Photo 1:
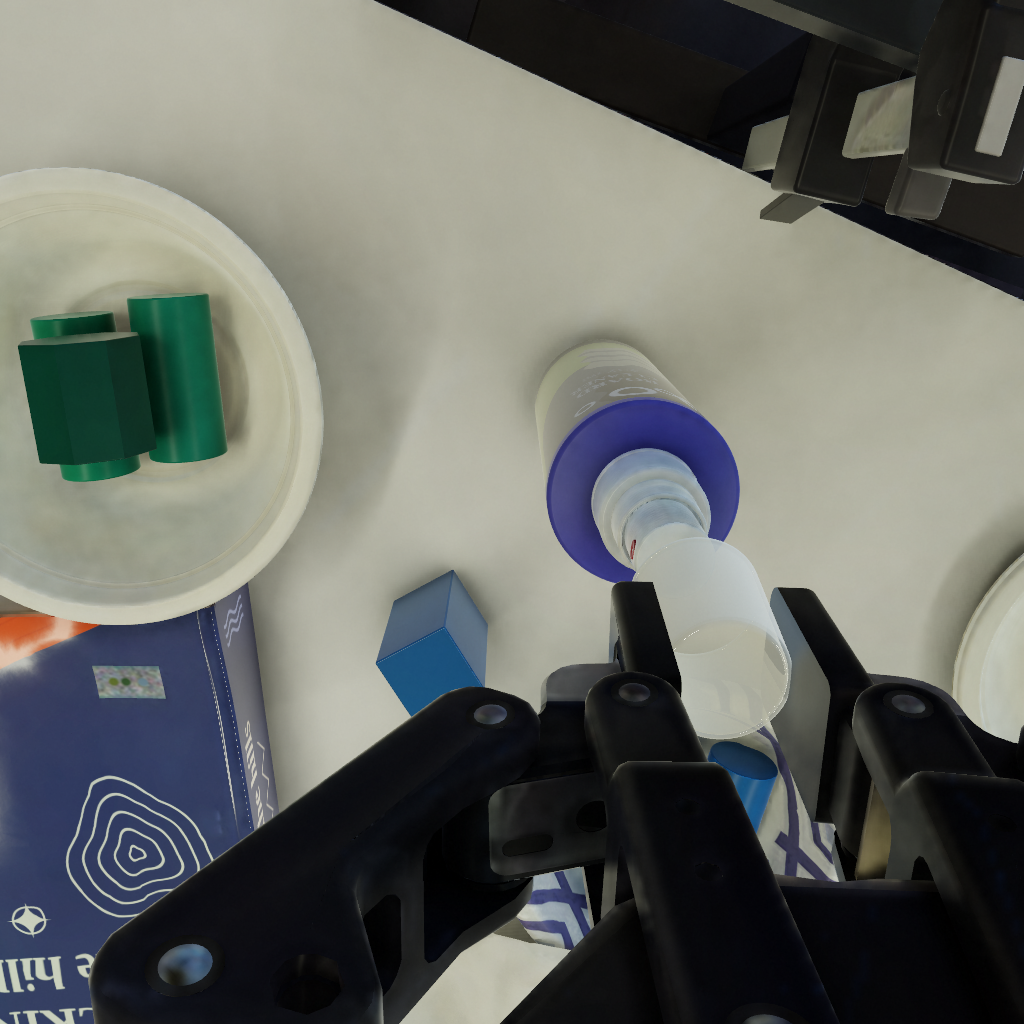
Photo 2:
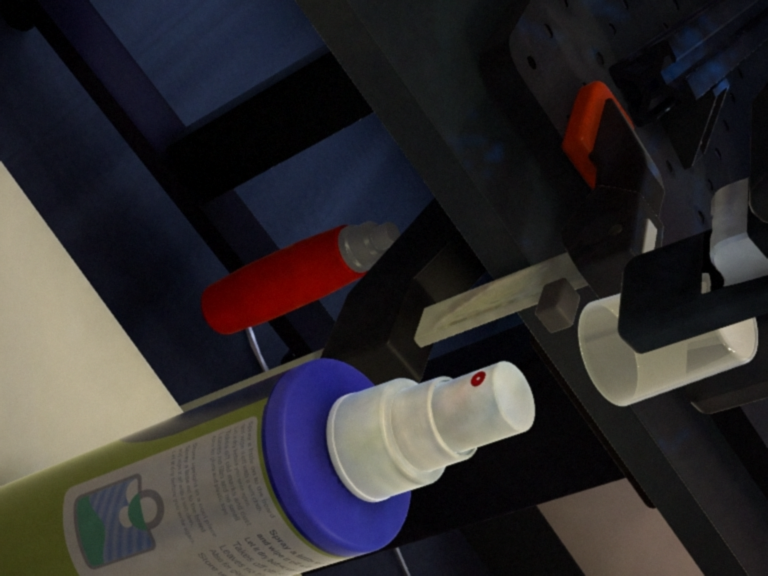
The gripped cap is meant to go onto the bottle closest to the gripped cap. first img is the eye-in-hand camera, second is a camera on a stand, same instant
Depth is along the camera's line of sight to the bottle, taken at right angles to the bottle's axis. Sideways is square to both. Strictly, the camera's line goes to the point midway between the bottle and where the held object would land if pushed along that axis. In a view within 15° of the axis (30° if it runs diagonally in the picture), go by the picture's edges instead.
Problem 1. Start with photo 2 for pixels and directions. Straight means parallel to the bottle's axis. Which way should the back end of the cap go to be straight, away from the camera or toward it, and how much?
Away from the camera, 3 degrees.
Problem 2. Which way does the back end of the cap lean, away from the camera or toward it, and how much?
Toward the camera, 3 degrees.
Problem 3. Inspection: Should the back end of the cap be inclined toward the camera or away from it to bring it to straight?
The back end should be inclined 3° away from the camera.
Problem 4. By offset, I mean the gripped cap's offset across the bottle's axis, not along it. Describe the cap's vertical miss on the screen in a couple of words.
Too far up
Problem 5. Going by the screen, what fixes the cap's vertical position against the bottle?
Bring it lower
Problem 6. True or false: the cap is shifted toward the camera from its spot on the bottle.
False
